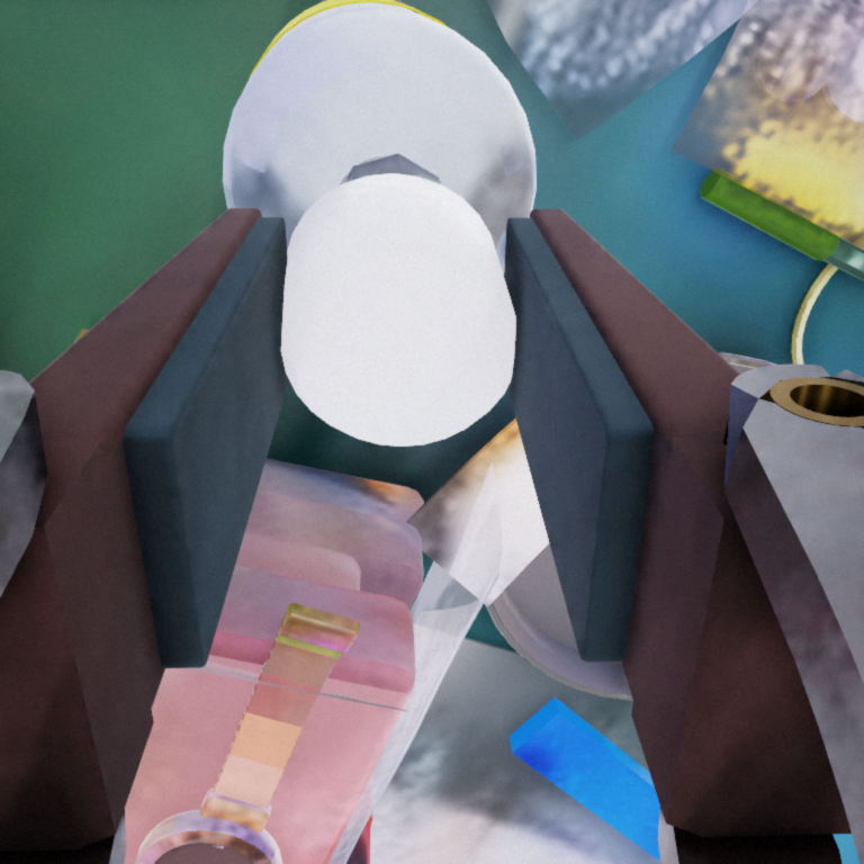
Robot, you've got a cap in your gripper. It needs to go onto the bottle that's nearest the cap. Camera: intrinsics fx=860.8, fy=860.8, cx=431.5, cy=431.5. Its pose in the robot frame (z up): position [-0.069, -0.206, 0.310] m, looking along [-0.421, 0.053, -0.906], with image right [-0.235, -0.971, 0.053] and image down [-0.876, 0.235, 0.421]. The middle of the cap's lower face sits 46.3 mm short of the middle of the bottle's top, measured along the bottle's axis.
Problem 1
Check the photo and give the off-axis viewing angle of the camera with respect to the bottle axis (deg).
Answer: 12°
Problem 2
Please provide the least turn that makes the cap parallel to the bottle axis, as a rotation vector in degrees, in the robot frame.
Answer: [4, 13, 0]
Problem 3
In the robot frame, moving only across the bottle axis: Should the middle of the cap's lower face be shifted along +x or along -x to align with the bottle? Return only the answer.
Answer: -x
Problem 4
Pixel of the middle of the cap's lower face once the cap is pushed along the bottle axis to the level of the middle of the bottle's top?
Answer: [389, 210]
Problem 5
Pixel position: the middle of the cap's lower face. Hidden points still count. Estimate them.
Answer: [392, 277]
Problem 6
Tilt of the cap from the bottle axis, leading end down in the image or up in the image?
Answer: Up
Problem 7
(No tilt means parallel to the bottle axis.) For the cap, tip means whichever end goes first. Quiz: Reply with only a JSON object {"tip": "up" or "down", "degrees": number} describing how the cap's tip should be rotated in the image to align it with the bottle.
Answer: {"tip": "down", "degrees": 13}
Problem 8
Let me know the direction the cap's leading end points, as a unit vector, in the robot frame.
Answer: [0.22, -0.06, -0.97]
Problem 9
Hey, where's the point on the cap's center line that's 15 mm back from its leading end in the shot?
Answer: [393, 337]
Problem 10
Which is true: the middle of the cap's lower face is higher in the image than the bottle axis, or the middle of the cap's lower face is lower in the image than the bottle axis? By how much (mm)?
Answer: Higher, 3.7 mm
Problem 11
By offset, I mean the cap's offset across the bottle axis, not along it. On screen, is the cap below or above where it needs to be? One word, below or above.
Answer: above
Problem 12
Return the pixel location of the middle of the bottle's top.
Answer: [391, 231]
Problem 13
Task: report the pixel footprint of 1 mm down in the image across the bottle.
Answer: 5.5
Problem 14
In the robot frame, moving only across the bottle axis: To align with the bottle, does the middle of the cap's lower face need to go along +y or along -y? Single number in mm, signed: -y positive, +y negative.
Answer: -0.7
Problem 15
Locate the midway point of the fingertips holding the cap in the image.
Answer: [397, 294]
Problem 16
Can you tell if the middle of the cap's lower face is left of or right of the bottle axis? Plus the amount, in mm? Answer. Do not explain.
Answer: Left, 0.2 mm
